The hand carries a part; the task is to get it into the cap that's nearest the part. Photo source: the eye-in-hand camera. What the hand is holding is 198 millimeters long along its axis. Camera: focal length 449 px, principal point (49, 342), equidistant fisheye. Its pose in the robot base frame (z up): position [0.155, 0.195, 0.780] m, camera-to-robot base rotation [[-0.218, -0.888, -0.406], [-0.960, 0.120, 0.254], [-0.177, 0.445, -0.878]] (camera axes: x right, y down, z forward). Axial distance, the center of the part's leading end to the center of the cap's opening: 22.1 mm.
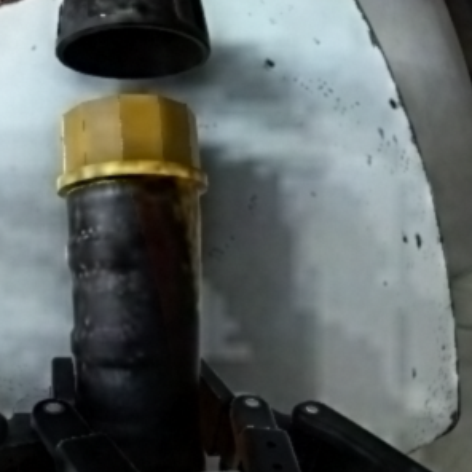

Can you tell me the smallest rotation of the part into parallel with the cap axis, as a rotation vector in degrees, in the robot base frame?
[-2, -7, -2]
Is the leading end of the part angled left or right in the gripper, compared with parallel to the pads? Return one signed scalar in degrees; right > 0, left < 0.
-2
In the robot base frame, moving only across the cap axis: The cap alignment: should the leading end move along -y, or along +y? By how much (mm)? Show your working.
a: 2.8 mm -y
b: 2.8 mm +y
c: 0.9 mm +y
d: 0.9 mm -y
Move right ≈ 2.6 mm, along [-0.17, -0.99, 0.00]
Move farther from the camera ≈ -5.9 mm, along [-0.21, 0.03, -0.98]
y: 2.6 × -0.99 + -5.9 × 0.03 = -2.8 mm
=> a
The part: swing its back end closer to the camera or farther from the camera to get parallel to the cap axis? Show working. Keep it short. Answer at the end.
If it were straight, the part would be seen about 76° from end-on
It's seen about 69° from end-on
Its back end leans 76 - 69 = 7° closer to the camera, so its leading end points farther from the camera
=> Farther
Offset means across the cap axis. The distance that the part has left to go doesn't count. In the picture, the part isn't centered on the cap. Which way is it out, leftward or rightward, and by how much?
Leftward, 2.6 mm
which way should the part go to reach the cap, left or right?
right
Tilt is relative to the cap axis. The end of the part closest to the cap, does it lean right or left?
It leans left.
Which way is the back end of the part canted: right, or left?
It's canted right.
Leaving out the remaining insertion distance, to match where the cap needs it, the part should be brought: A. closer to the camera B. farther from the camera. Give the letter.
A
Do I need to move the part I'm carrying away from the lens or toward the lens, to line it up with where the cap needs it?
I need to move it toward the lens.
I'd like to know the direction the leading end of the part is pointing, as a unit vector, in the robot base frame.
[0.94, -0.12, -0.33]
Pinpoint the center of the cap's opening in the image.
(133, 56)
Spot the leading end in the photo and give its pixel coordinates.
(128, 120)
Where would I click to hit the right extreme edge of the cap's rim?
(203, 57)
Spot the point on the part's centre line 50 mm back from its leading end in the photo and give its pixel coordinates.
(136, 263)
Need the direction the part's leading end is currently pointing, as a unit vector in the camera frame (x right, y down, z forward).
[-0.04, -0.99, -0.12]
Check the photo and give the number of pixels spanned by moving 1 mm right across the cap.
3.0
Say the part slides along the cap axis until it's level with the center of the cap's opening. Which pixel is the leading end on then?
(125, 62)
